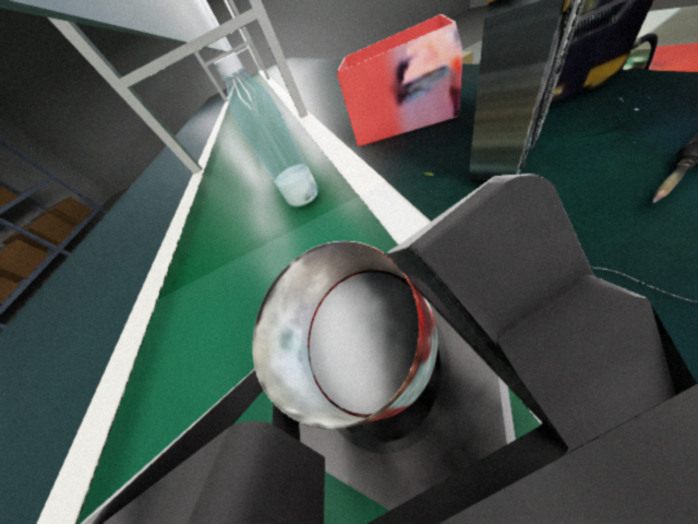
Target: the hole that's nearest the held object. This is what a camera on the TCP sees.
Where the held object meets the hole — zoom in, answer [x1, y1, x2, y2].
[190, 190, 490, 490]
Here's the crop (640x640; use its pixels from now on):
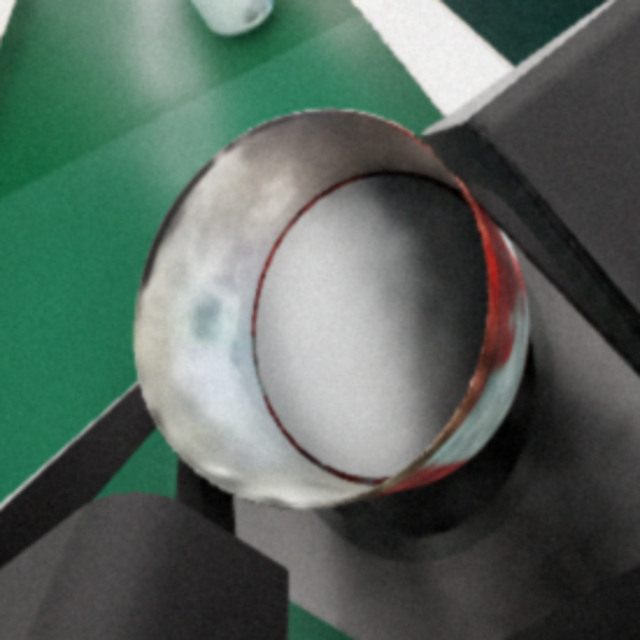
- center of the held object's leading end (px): (370, 306)
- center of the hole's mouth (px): (387, 354)
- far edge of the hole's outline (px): (293, 316)
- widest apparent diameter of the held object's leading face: 319 px
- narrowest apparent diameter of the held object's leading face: 274 px
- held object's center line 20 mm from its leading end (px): (332, 291)
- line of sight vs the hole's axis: 34°
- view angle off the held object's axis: 30°
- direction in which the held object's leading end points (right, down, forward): [0.52, 0.43, 0.74]
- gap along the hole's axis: 16 mm
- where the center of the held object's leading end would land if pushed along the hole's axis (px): (400, 318)
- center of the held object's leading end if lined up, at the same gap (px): (355, 344)

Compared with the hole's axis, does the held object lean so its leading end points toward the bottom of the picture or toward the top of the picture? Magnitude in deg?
1° up

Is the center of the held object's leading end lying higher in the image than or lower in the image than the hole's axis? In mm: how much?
11 mm higher

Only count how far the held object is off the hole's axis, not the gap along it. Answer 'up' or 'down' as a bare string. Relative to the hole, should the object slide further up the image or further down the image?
down

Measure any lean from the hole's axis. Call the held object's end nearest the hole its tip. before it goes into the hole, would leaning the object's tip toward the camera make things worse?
no

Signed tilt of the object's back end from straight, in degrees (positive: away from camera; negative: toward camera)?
-7°
